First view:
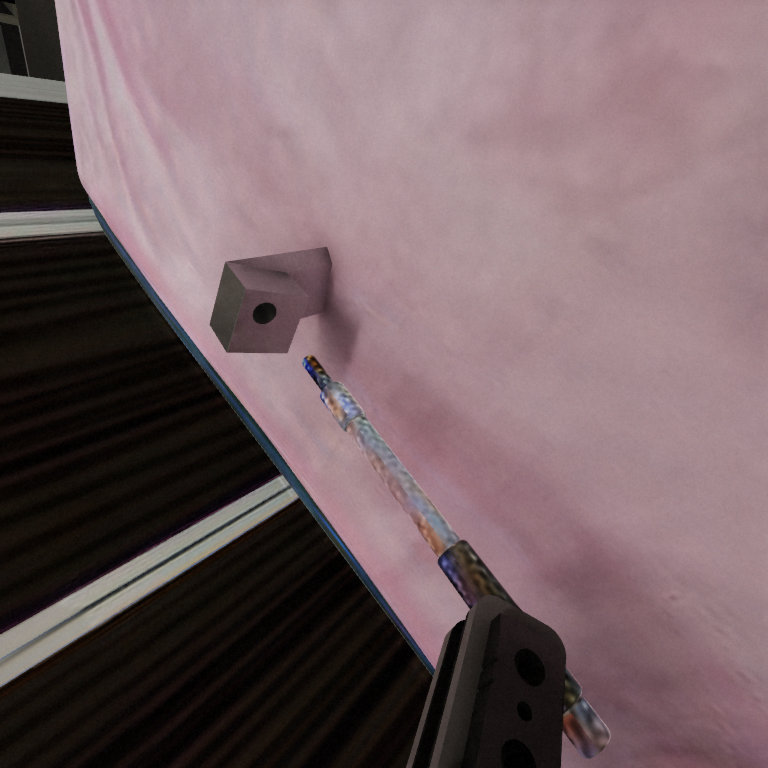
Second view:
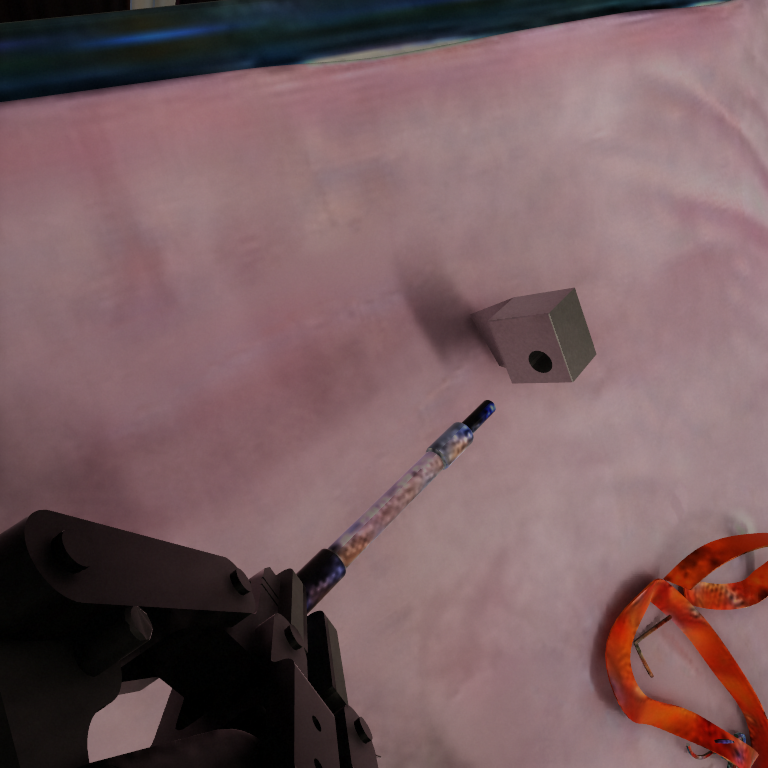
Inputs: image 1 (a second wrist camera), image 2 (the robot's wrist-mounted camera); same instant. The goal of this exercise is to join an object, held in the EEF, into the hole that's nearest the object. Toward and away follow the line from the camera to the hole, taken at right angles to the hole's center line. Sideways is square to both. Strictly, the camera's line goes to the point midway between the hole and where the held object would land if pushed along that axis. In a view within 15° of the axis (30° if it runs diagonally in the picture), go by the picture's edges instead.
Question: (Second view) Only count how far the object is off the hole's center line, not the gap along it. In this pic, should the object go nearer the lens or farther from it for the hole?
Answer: Nearer

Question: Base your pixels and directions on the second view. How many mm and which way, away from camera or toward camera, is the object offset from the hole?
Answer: 3 mm away from the camera.

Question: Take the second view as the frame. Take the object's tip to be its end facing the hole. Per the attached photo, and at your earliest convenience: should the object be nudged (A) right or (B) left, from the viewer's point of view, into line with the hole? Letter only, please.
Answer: A
